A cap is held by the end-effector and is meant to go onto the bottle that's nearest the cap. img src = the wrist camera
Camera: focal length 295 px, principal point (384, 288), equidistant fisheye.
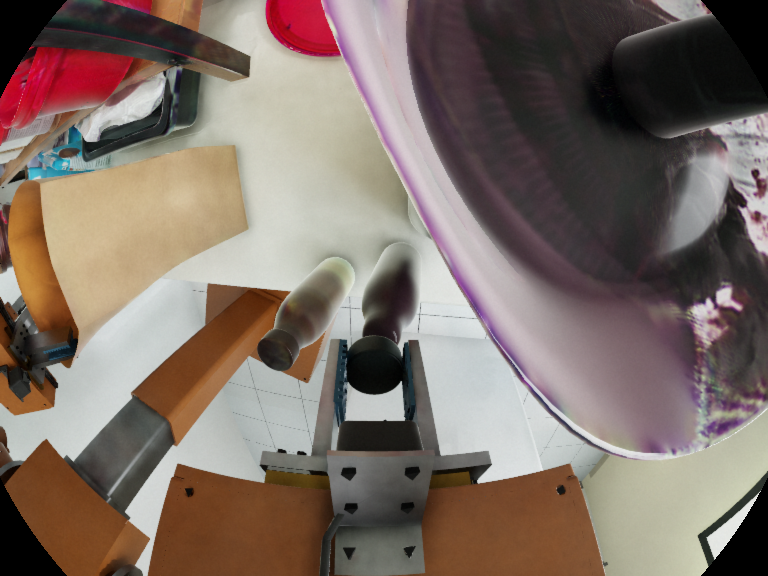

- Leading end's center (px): (374, 358)
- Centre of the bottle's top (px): (379, 341)
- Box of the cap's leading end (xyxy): [346, 335, 401, 378]
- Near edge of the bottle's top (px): (383, 328)
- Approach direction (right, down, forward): [0.13, -0.39, 0.91]
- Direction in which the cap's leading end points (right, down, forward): [-0.04, -0.38, 0.92]
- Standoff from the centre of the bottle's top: 0.028 m
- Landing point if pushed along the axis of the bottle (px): (381, 332)
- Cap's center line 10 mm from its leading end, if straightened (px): (371, 368)
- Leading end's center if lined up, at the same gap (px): (372, 366)

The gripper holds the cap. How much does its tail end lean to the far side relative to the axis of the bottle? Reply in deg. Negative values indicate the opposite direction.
-3

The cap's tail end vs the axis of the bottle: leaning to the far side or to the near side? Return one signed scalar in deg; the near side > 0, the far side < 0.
3

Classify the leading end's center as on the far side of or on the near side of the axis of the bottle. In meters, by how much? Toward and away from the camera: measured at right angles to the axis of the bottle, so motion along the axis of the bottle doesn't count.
0.007 m to the near side

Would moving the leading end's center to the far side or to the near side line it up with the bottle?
Far side

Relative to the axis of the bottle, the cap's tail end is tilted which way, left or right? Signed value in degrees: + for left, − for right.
-9

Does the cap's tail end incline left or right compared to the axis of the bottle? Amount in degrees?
9° right
